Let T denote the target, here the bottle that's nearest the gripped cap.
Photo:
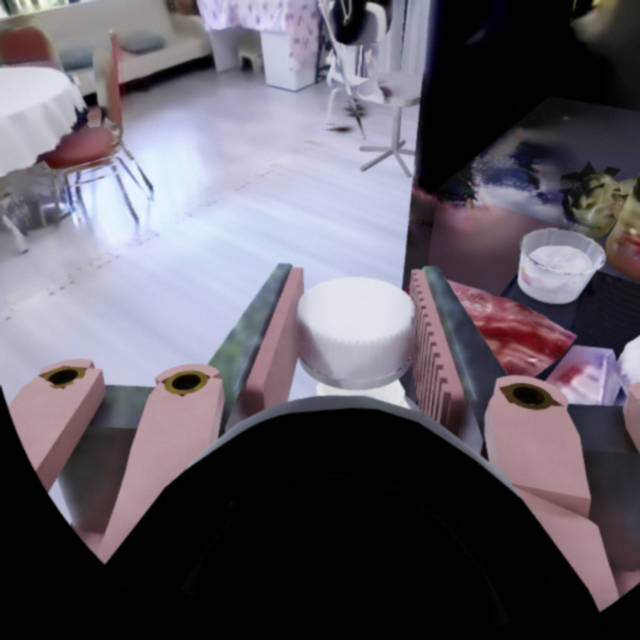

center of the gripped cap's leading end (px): (354, 351)
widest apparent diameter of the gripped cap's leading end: 114 px
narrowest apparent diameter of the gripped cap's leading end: 70 px
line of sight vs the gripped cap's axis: 52 degrees
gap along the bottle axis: 14.2 mm
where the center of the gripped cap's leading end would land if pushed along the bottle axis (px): (354, 384)
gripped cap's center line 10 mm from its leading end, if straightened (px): (354, 324)
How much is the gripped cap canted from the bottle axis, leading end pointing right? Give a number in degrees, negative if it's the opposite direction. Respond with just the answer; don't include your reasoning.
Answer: -1
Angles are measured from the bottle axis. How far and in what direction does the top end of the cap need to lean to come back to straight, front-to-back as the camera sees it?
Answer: 10° toward the camera
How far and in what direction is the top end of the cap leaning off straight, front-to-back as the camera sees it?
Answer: 10° away from the camera
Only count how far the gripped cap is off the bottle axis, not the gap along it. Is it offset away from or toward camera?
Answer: Away
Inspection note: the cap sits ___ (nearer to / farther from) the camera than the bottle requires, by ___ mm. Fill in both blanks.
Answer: Farther from, 1.6 mm
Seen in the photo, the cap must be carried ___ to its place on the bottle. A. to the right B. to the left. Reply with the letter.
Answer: A
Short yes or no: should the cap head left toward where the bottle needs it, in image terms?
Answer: No
